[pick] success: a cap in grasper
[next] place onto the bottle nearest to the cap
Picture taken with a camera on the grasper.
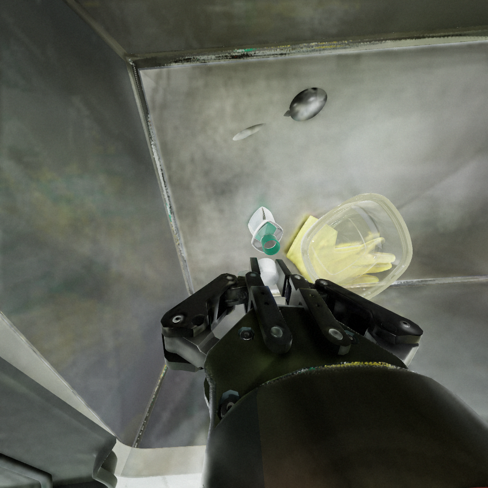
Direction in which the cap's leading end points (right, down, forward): [-0.03, -0.55, 0.83]
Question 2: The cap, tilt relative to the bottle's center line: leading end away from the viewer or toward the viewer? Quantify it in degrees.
Toward, 9.1 degrees
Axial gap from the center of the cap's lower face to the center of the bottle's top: 22.2 mm
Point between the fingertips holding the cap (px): (264, 268)
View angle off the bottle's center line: 27.4 degrees
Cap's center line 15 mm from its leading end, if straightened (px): (266, 274)
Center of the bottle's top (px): (271, 247)
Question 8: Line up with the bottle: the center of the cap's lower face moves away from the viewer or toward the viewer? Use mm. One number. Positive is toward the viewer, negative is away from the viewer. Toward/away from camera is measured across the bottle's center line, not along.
7.5
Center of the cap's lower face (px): (264, 266)
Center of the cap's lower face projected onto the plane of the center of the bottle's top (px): (262, 256)
